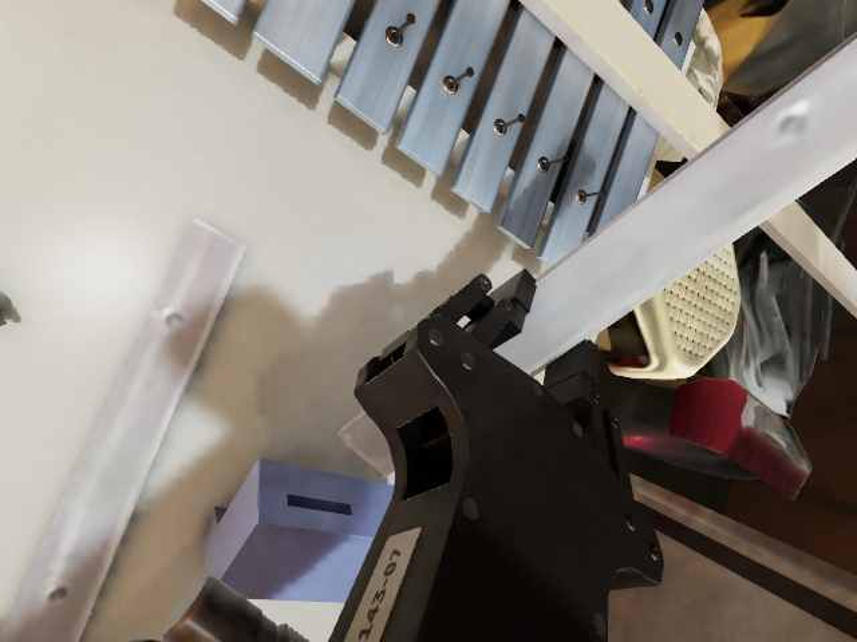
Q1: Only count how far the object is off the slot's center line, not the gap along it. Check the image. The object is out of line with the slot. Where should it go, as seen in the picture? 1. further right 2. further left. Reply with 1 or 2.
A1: 2
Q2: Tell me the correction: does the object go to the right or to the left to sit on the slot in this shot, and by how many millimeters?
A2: To the left, 1.8 millimeters
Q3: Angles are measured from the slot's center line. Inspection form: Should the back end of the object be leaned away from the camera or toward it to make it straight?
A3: The back end should be leaned 8° away from the camera.
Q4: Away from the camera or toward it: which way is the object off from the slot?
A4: away
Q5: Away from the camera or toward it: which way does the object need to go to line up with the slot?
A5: toward
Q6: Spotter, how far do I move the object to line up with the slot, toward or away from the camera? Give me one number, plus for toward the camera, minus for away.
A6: +12.0 mm
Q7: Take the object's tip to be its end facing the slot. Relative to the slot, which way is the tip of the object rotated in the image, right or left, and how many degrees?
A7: Left, 15 degrees
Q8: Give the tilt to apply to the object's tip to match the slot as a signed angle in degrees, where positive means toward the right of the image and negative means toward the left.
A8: +15°
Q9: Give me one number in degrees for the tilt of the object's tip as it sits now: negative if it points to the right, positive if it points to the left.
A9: +15°
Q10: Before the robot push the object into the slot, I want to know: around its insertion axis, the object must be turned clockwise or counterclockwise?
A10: Counterclockwise
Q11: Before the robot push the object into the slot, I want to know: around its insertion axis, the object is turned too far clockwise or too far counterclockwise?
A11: Too far clockwise
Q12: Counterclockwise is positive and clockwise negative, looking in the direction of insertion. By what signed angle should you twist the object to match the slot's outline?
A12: +24°
